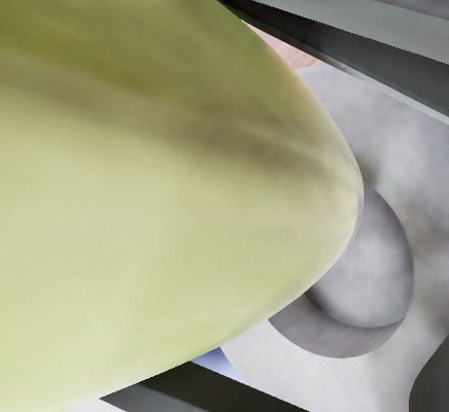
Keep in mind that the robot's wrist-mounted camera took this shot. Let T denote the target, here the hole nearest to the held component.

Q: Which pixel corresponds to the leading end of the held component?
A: [291, 199]
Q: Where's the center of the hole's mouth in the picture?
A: [315, 262]
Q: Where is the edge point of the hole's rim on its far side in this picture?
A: [246, 280]
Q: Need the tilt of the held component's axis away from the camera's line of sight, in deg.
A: 33
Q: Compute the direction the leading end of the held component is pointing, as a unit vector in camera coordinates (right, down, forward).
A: [0.55, 0.06, 0.83]
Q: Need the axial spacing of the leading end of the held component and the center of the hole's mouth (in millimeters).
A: 8
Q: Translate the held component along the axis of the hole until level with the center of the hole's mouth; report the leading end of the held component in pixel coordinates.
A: [305, 197]
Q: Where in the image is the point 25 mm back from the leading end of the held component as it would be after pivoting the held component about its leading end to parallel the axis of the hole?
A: [231, 210]
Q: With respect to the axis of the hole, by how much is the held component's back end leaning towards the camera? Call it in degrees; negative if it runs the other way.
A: 4
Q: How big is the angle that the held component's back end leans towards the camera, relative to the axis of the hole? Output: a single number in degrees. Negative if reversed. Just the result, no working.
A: 4
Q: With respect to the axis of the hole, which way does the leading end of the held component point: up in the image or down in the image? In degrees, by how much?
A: 9° down
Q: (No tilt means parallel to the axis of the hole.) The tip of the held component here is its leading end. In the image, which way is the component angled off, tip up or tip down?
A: Tip down
